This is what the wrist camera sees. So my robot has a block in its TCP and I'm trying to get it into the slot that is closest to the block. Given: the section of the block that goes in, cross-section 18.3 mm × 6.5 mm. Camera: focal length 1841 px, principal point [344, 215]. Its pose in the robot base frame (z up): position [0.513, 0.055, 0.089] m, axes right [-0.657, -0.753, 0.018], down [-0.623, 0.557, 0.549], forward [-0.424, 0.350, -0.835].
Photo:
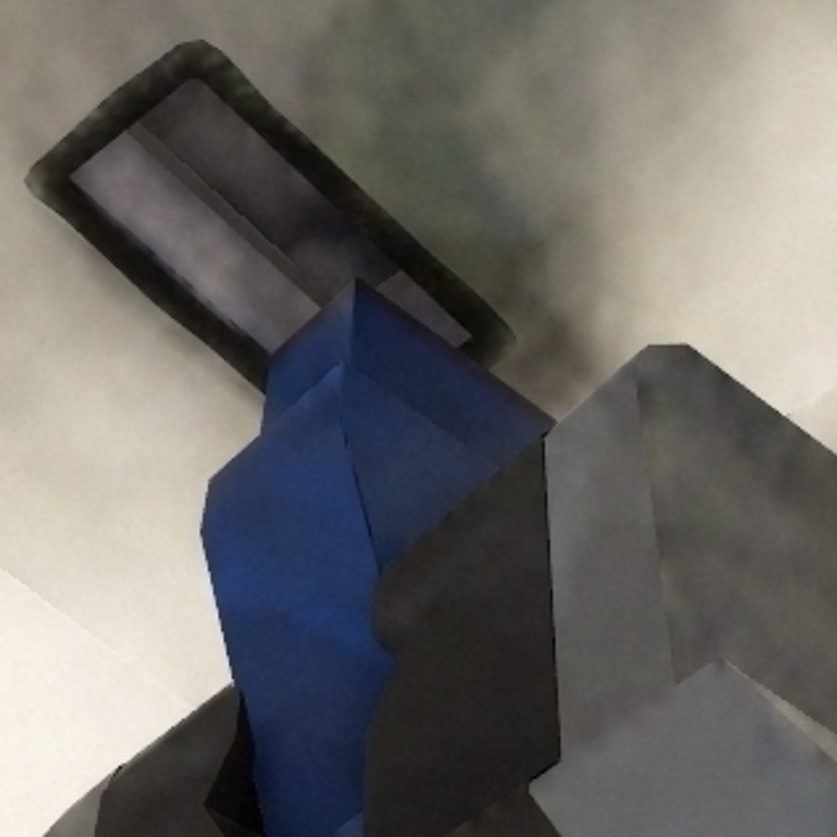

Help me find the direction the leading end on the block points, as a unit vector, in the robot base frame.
[-0.04, -0.07, -1.00]
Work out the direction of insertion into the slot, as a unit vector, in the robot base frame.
[0.00, 0.00, -1.00]
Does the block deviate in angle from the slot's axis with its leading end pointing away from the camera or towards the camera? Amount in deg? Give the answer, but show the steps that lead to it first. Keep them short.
If it were straight, the block would be seen about 40° from end-on
It's seen about 41° from end-on
Its tail end leans 41 - 40 = 1° away from the camera, so its leading end points towards the camera
=> towards, 1 deg
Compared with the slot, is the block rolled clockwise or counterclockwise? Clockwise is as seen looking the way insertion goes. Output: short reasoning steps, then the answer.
Across its leading end, its midline runs from [312, 316] to [588, 511]
Matched to the slot, that would run from [333, 300] to [568, 524]
So it's rolled about 9° counterclockwise
=> counterclockwise
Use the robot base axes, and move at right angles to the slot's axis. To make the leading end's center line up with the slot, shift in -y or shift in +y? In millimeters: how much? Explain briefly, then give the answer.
Move right ≈ -8.4 mm, along [-0.62, -0.78, 0.00]
Move away from the camera ≈ -7.1 mm, along [-0.78, 0.62, 0.00]
y: -8.4 × -0.78 + -7.1 × 0.62 = 2.2 mm
=> +y, 2.2 mm
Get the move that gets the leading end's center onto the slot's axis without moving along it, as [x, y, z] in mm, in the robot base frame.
[10.8, 2.2, 0.0]
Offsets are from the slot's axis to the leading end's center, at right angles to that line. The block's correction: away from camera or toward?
Toward the camera.
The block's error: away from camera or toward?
Away from the camera.
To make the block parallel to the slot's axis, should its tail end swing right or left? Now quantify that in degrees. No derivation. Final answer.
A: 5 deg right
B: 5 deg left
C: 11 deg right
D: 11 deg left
A
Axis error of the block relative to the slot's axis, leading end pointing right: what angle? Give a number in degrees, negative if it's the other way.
5
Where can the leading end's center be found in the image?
[455, 417]
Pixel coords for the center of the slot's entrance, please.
[276, 264]
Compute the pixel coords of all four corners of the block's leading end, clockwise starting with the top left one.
[270, 355], [357, 276], [634, 476], [544, 544]
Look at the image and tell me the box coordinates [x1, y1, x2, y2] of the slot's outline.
[60, 71, 480, 432]
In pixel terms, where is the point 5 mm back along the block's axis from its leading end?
[454, 486]
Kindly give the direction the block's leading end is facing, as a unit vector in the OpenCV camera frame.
[0.06, -0.56, 0.82]
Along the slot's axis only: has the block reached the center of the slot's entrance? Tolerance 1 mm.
no
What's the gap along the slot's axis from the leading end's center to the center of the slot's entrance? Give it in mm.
3.7 mm
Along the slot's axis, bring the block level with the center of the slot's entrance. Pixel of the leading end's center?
[450, 370]
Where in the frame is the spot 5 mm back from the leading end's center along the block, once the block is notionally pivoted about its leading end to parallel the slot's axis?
[462, 485]
